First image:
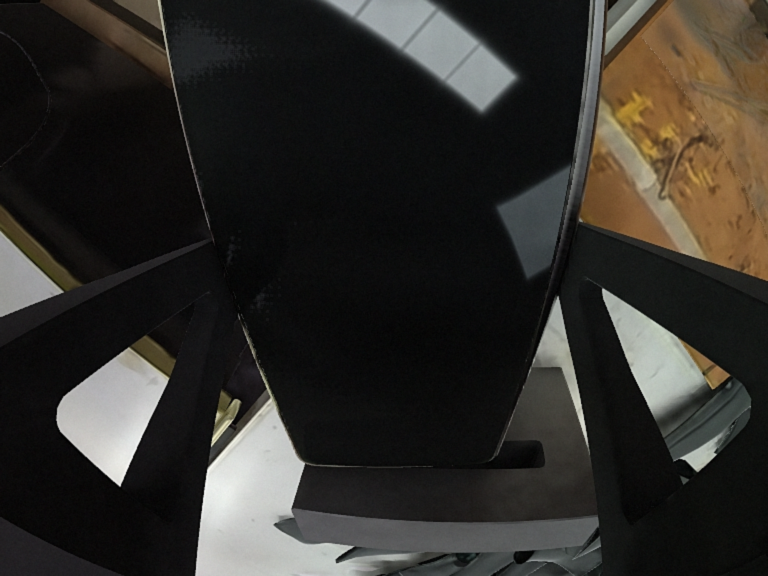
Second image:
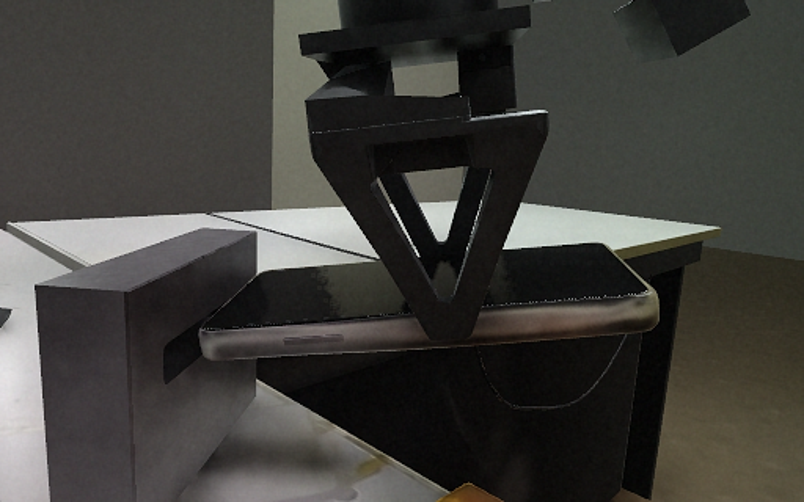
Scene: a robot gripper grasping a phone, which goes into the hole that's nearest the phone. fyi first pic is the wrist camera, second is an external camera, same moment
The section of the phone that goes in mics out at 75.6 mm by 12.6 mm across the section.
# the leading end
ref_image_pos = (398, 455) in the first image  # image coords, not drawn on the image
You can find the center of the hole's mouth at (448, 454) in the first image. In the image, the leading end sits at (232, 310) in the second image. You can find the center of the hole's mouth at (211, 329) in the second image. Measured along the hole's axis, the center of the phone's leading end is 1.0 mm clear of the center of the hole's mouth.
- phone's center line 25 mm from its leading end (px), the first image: (397, 422)
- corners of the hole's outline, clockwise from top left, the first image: (353, 435), (541, 439), (546, 467), (347, 462)
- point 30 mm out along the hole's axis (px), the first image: (454, 402)
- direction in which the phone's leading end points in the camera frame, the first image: [0.04, 0.78, 0.63]
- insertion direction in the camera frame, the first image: [0.04, 0.87, 0.50]
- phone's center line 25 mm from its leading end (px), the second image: (289, 305)
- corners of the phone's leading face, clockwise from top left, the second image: (193, 330), (256, 271), (261, 295), (200, 360)
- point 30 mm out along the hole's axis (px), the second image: (286, 335)
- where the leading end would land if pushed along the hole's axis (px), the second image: (230, 310)
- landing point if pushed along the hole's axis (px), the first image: (398, 456)
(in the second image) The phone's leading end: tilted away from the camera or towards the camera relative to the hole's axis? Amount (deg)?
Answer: 4° away
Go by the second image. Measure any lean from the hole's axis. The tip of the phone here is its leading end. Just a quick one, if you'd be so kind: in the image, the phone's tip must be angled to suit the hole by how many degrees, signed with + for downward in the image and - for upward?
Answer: -8°
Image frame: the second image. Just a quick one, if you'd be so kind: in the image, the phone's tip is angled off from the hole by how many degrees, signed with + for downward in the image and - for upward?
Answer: +8°
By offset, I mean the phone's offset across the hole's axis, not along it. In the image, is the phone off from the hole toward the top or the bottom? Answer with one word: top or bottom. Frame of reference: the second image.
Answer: top
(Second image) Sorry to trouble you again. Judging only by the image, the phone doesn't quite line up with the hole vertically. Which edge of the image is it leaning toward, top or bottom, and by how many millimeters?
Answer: Top, 8.4 mm
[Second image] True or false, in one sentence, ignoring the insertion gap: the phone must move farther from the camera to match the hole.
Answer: False, it must not move farther from the camera.
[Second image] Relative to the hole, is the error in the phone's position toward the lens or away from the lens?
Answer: Away from the lens
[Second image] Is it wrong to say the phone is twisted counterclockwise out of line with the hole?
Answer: No
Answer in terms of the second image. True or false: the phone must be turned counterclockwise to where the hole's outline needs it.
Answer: False
